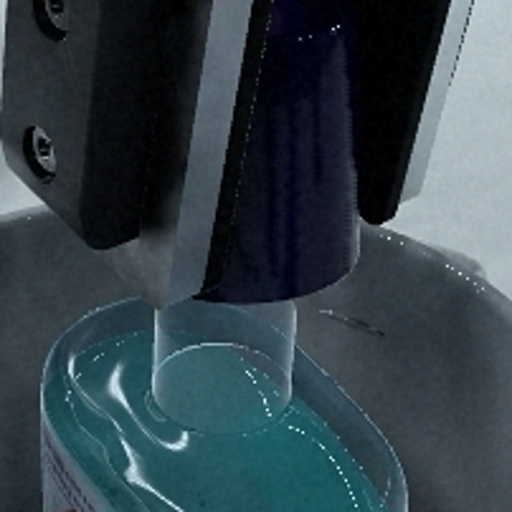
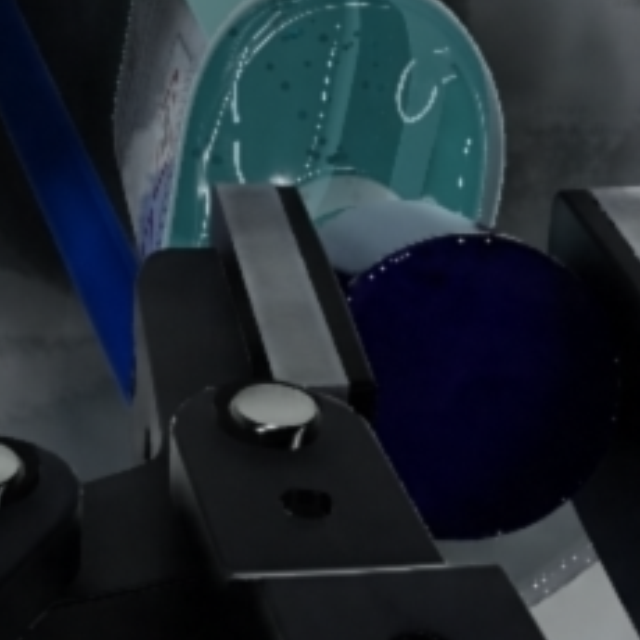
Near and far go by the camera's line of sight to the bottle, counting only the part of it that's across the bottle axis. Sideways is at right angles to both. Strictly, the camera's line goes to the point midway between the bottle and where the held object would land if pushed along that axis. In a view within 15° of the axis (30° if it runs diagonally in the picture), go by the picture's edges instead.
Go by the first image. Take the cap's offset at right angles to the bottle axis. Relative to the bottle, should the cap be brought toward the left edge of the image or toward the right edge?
It should be brought toward the left edge.
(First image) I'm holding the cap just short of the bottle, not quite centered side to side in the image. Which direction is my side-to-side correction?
Leftward.
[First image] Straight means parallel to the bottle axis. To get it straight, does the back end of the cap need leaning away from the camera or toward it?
Toward the camera
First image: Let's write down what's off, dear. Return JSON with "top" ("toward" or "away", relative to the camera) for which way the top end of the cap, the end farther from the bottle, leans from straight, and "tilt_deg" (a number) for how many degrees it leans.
{"top": "away", "tilt_deg": 7.0}
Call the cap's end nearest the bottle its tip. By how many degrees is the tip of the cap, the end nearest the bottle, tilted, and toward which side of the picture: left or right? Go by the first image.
5.4° to the right
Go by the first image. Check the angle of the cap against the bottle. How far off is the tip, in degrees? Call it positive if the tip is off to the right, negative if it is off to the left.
+5.4°
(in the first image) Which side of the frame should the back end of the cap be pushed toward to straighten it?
Right
